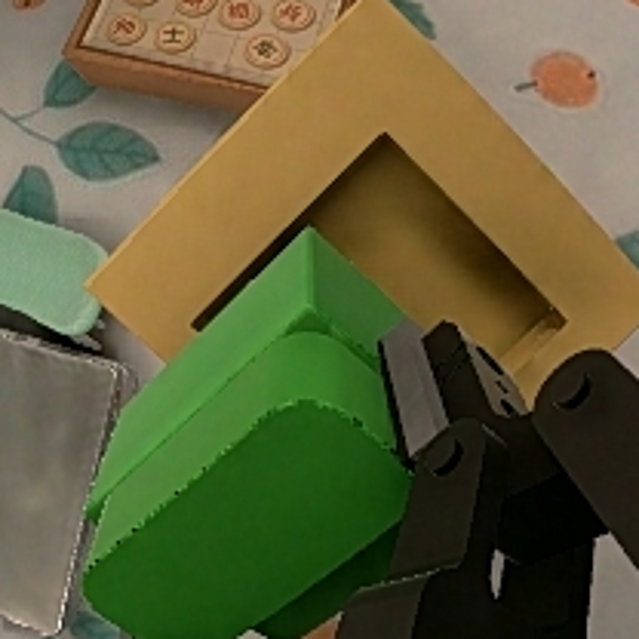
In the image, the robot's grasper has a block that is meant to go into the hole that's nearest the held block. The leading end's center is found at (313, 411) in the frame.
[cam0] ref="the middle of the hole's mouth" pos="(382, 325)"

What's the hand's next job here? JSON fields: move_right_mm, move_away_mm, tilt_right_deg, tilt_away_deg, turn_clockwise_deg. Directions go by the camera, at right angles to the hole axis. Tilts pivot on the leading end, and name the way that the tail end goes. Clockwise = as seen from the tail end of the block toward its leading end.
{"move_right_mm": 17.7, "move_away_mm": -11.7, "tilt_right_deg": 0, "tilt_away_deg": -7, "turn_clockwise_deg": 1}
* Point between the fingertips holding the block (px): (298, 478)
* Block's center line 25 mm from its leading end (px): (315, 478)
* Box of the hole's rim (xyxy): [189, 130, 568, 492]
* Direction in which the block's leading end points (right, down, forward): [0.00, -0.32, 0.95]
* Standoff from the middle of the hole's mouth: 20.1 mm
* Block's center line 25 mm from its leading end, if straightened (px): (313, 465)
